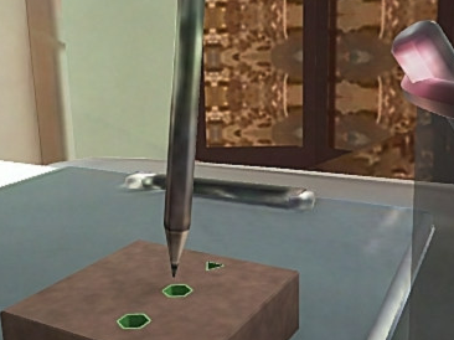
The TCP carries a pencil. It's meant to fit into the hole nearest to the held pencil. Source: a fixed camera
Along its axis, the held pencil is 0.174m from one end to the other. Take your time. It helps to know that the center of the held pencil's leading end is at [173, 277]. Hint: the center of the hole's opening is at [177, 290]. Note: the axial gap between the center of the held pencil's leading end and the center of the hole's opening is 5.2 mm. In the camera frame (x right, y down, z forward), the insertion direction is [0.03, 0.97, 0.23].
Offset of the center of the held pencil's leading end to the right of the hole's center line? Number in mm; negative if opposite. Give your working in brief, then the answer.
Lower end at [173, 277], hole at [177, 290]
Gap along the axis ≈ 5.2 mm
Pushed straight in, it lands at [174, 294]
Its miss has a component of 2.9 px to the left
Scale that way ≈ 3.58 px/mm
Offset = 2.9 / 3.58 = 0.8 mm
So: -0.8
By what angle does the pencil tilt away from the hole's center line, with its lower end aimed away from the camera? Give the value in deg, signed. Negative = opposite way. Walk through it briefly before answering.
If it were straight, the pencil would be seen about 66° from end-on
It's seen about 71° from end-on
Its rear end leans 71 - 66 = 5° further from the camera, so its lower end points nearer to the camera
So: -5
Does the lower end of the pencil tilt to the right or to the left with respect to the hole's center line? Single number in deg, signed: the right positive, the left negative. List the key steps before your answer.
Lower end at [173, 277]
50 mm back along its center line: [185, 95]
If it were straight, that would be at [164, 96]
The difference has a component of 20.6 px to the right
At about 3.85 px/mm, that's 20.6 / 3.85 = 5.4 mm
Its rear end leans asin(5.4 / 50) = 6° that way, so its lower end points to the left
So: -6
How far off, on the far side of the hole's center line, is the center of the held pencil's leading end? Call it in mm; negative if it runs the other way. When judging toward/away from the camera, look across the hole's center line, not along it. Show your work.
Lower end at [173, 277], hole at [177, 290]
Gap along the axis ≈ 5.2 mm
Pushed straight in, it lands at [174, 294]
Its miss has a component of 3.7 px nearer to the camera
Scale that way ≈ 1.56 px/mm
Offset = 3.7 / 1.56 = 2.4 mm
So: -2.4
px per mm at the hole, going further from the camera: 1.5
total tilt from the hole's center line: 8°
